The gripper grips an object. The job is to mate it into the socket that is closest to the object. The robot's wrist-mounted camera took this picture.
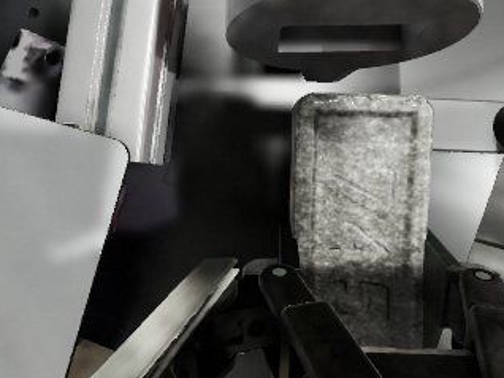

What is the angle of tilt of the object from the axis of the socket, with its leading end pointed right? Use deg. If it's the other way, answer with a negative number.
3

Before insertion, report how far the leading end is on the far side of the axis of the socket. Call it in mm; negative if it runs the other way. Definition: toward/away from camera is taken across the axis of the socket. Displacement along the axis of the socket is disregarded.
6

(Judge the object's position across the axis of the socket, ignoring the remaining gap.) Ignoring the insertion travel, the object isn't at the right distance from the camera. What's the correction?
Bring it closer to the camera.

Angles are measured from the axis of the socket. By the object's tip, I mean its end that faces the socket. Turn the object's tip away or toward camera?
away

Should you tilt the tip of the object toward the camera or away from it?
away

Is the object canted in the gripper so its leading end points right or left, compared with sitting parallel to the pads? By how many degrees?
0°

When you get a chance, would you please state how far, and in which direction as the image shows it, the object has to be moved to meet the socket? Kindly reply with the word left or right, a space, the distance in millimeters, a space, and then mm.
left 4 mm

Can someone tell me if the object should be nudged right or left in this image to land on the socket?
It should be nudged left.

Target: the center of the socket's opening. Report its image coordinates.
(346,39)

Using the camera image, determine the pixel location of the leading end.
(357,92)

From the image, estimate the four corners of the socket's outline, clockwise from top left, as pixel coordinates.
(279,26), (429,23), (402,50), (277,52)

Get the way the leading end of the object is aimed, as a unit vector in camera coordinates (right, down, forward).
[0.02, -1.00, -0.07]

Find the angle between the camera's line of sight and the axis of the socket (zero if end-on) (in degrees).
71

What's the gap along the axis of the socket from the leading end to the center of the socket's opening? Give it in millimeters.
20 mm

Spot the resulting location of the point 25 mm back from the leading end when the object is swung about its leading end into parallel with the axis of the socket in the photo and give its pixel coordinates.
(359,156)

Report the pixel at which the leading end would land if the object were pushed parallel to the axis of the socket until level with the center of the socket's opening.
(356,43)
